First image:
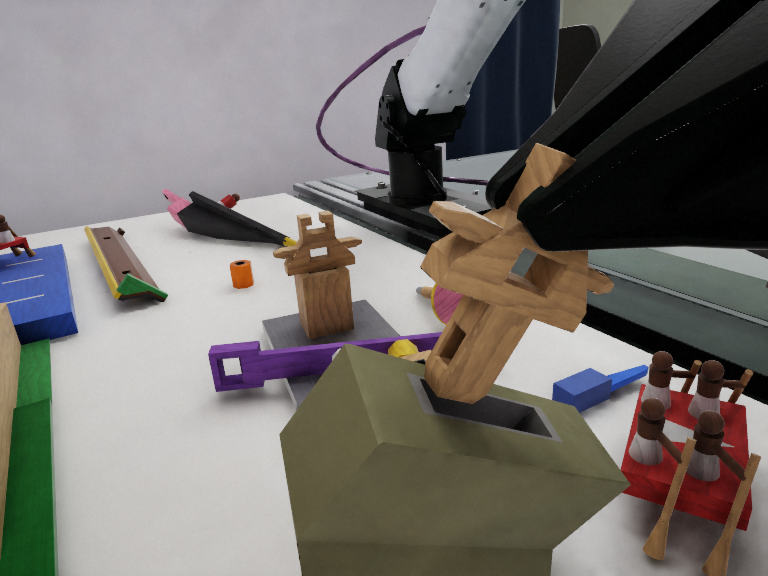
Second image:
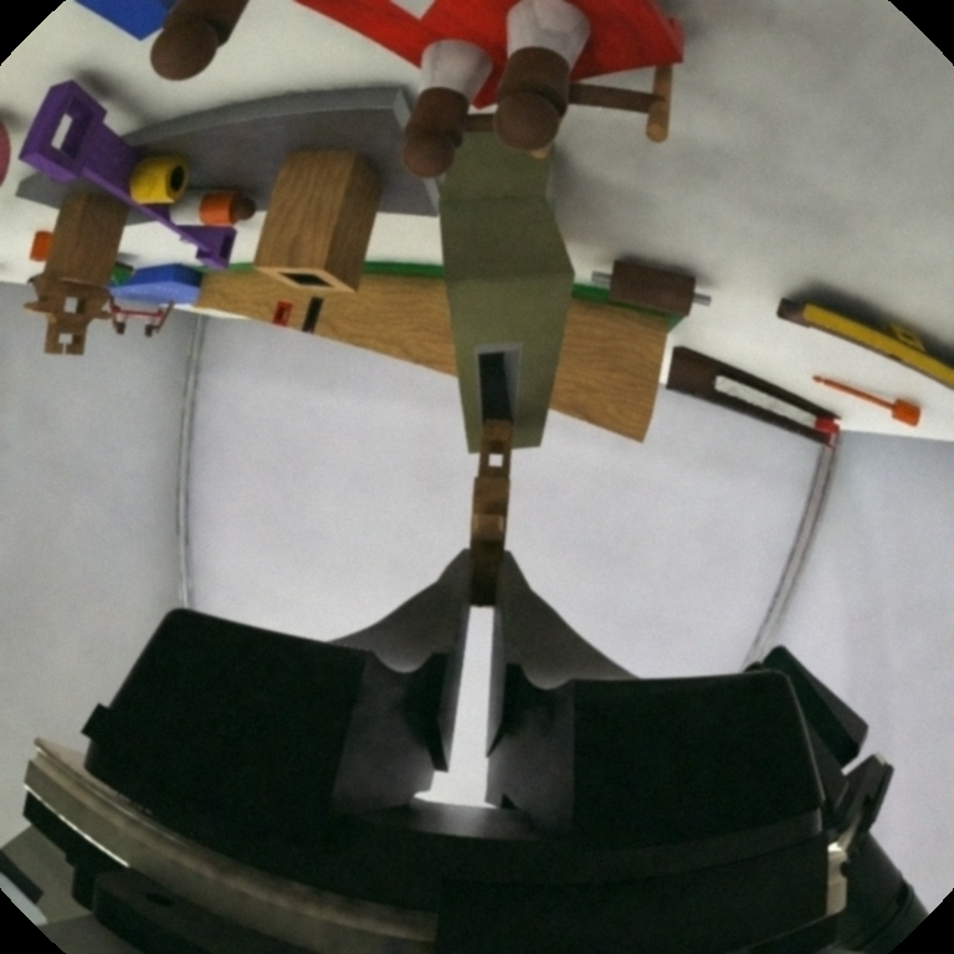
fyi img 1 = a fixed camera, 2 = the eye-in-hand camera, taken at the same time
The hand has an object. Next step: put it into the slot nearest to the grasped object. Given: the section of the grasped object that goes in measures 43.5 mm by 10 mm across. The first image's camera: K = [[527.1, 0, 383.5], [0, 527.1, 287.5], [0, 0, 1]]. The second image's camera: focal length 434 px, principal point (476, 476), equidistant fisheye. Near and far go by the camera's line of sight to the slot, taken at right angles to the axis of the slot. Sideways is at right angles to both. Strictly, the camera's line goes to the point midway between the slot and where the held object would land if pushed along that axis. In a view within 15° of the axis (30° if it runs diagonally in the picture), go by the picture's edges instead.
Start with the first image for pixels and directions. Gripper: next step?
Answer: Swing the object's rear end 10° to the right and 5° toward the viewer, pivoting on its leading end. Shift the object 11 mm to the right and 13 mm away from the viewer. Then slide it straight in.
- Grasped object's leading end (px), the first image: (447, 391)
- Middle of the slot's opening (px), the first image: (489, 409)
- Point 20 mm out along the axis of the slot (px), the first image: (539, 357)
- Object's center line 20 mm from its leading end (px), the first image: (488, 323)
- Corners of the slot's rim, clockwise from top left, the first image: (419, 378), (533, 407), (553, 437), (434, 412)
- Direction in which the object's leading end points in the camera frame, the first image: [-0.44, 0.86, 0.27]
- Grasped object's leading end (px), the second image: (498, 426)
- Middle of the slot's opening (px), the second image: (498, 395)
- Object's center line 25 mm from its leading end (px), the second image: (492, 496)
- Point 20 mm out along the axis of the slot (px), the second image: (506, 453)
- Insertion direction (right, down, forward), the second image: [-0.10, -0.93, 0.36]
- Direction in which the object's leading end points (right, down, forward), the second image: [0.09, -0.94, 0.32]
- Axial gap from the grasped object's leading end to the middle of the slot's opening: 2 mm
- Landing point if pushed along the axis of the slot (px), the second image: (497, 421)
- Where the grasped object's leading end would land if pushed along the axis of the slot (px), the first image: (442, 397)
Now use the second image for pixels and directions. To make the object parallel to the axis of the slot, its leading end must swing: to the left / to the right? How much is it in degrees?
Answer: 11° left
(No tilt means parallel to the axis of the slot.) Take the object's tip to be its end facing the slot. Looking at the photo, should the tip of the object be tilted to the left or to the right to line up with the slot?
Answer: To the left.
